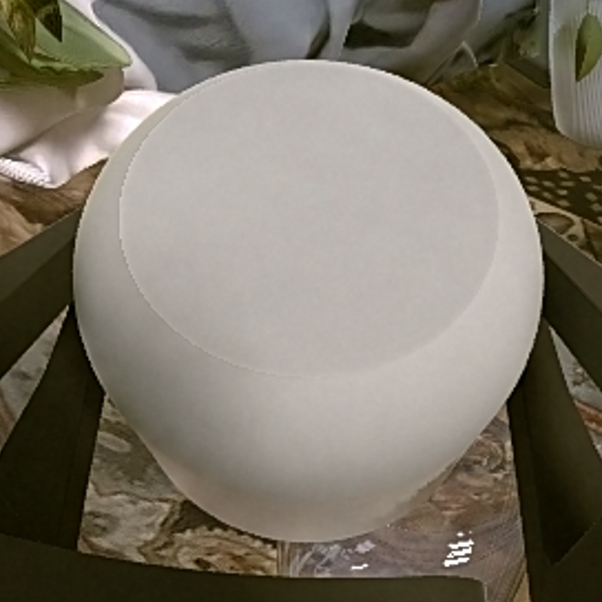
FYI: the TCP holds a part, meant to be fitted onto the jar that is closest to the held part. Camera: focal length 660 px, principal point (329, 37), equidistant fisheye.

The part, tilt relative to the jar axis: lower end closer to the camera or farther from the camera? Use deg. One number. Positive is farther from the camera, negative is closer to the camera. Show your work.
If it were straight, the part would be seen about 44° from end-on
It's seen about 19° from end-on
Its tail end leans 44 - 19 = 25° closer to the camera, so its lower end points farther from the camera
Final answer: 25
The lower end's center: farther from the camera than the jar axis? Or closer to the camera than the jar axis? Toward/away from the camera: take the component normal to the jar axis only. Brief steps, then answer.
Lower end at (307, 376), jar at (429, 436)
Gap along the axis ≈ 23.7 mm
Pushed straight on, it lands at (304, 445)
Its miss has a component of 21.8 px closer to the camera
Scale that way ≈ 3.2 px/mm
Offset = 21.8 / 3.2 = 6.8 mm
Final answer: Closer
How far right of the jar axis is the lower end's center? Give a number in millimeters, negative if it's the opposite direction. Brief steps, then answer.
Lower end at (307, 376), jar at (429, 436)
Gap along the axis ≈ 23.7 mm
Pushed straight on, it lands at (304, 445)
Its miss has a component of 123.2 px left
Scale that way ≈ 4.36 px/mm
Offset = 123.2 / 4.36 = 28.3 mm
Final answer: -28.3
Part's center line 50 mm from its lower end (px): (308, 262)
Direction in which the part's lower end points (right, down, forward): [-0.03, 0.75, 0.66]
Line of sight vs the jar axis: 40 degrees
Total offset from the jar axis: 29.0 mm
